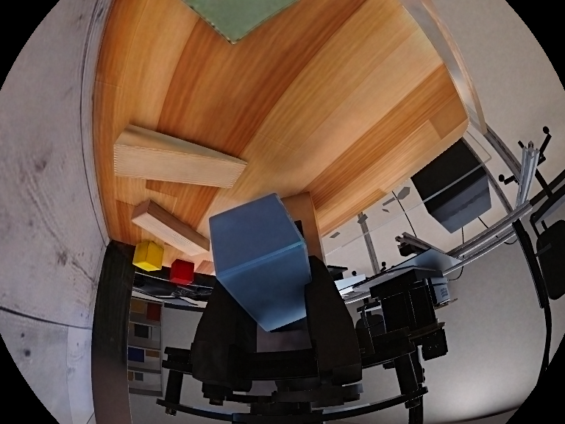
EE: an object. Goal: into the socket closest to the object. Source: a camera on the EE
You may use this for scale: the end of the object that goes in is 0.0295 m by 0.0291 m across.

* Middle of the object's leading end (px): (282, 300)
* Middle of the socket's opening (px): (290, 307)
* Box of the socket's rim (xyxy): [266, 280, 317, 332]
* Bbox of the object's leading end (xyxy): [251, 270, 317, 332]
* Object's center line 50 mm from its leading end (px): (257, 249)
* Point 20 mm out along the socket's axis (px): (281, 303)
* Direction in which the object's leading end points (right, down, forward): [0.18, 0.71, 0.68]
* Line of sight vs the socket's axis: 16°
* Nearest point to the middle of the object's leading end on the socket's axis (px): (279, 302)
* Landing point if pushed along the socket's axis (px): (293, 305)
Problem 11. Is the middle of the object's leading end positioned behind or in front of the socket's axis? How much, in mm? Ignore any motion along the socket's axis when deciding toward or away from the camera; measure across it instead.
In front, 1.0 mm
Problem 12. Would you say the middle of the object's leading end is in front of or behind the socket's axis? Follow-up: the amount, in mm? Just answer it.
In front, 1.0 mm
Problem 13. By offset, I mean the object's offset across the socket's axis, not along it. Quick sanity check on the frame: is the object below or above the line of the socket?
Above
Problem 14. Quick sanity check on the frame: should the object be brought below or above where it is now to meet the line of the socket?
Below
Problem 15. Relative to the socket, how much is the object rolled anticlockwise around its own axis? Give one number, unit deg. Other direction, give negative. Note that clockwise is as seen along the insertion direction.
18
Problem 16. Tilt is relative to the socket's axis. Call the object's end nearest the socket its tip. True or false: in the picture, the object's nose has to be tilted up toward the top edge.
True
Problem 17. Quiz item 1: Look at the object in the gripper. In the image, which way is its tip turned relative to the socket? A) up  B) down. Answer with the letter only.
B
